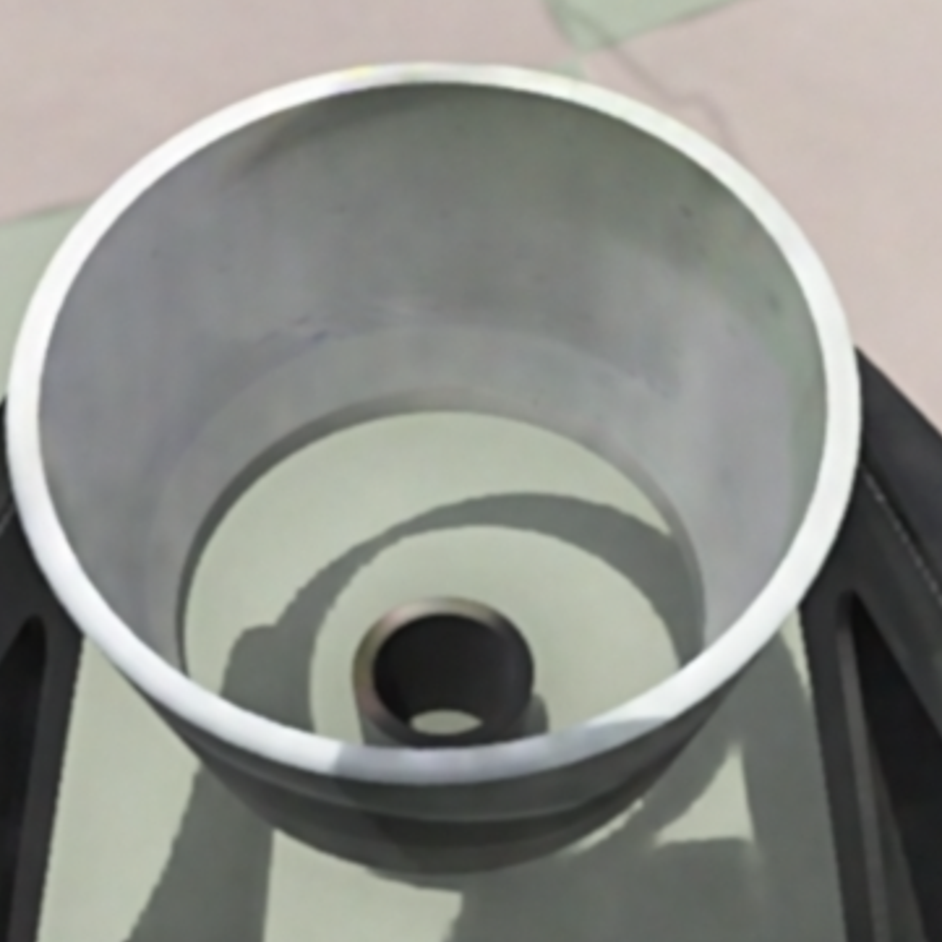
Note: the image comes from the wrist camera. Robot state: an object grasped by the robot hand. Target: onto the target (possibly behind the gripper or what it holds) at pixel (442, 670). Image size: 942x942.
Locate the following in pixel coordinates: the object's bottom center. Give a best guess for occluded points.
[440, 623]
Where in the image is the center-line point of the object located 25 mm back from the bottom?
[437, 544]
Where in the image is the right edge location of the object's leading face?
[715, 603]
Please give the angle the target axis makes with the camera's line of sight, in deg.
20
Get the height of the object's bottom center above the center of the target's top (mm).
4
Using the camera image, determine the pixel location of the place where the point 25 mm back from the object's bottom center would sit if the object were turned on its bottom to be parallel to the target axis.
[438, 519]
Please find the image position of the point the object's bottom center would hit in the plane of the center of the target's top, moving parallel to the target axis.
[441, 637]
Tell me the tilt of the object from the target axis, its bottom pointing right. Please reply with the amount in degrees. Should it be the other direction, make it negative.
0
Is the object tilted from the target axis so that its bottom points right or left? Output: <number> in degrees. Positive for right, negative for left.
0
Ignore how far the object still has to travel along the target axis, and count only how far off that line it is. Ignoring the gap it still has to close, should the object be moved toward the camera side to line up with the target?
Yes
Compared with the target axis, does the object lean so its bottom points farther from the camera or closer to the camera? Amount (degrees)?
5° farther
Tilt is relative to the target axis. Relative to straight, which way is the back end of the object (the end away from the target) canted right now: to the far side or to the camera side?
Camera side
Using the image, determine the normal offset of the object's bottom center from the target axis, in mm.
4
